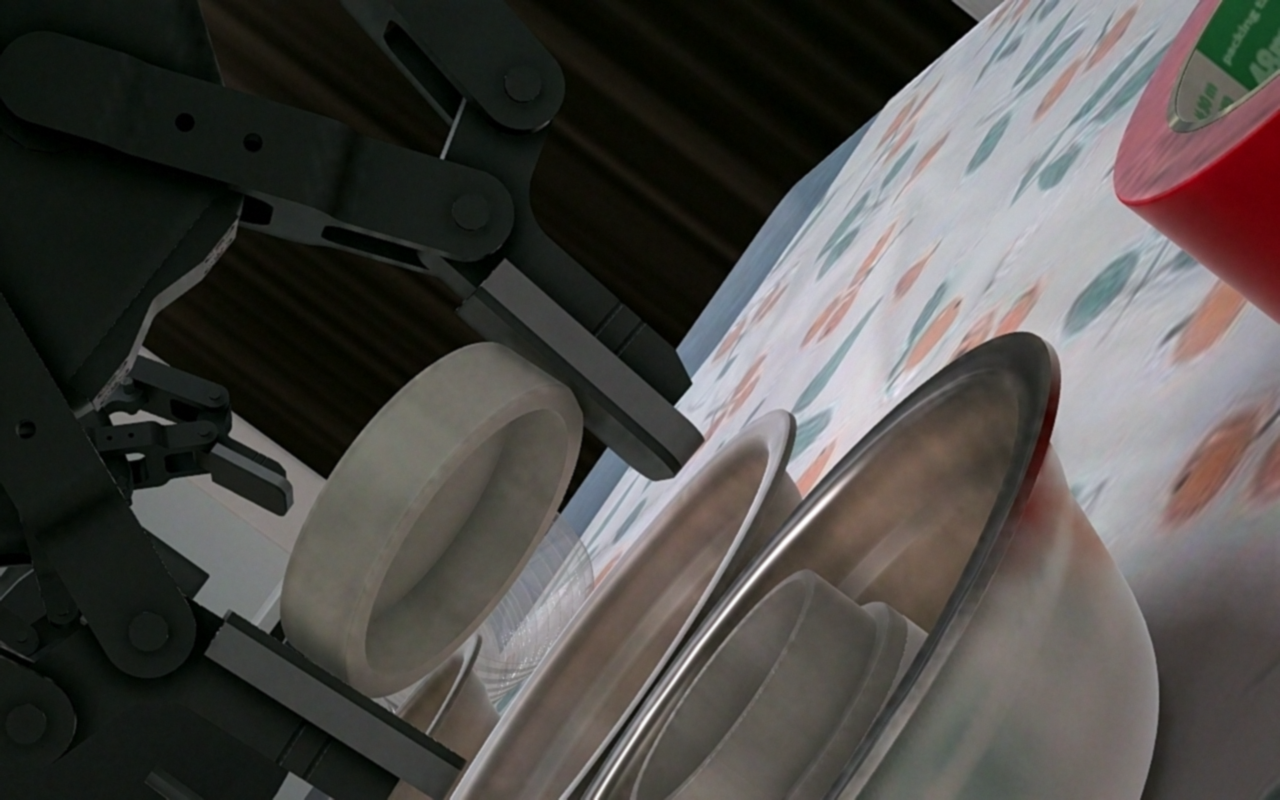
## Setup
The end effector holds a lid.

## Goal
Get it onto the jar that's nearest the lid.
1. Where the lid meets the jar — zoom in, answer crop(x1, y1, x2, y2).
crop(240, 140, 900, 800)
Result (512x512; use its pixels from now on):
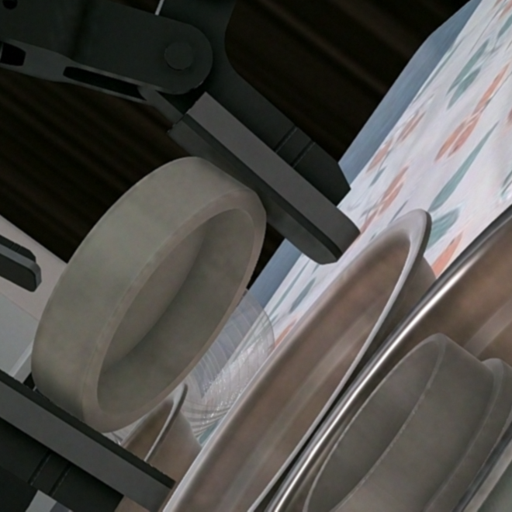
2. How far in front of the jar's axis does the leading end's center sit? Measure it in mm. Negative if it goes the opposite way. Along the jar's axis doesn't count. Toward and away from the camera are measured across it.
1
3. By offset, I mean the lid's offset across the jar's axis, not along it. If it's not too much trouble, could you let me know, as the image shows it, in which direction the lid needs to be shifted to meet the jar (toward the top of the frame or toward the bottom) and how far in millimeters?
Toward the top of the frame, 4 mm
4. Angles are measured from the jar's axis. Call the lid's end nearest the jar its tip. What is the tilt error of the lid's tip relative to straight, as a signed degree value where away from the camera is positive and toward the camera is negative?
-24.4°
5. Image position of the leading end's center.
(178, 313)
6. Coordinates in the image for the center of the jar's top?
(372, 428)
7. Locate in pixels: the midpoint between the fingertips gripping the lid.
(237, 358)
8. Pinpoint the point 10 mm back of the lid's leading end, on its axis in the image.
(135, 283)
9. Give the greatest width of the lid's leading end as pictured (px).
289 px
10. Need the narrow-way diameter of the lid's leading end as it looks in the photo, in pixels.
98 px
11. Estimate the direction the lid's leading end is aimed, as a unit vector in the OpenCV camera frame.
[0.79, 0.52, -0.32]
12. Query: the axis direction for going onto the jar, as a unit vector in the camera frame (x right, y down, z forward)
[0.80, 0.60, 0.10]
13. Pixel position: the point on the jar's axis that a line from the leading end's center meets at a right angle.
(190, 295)
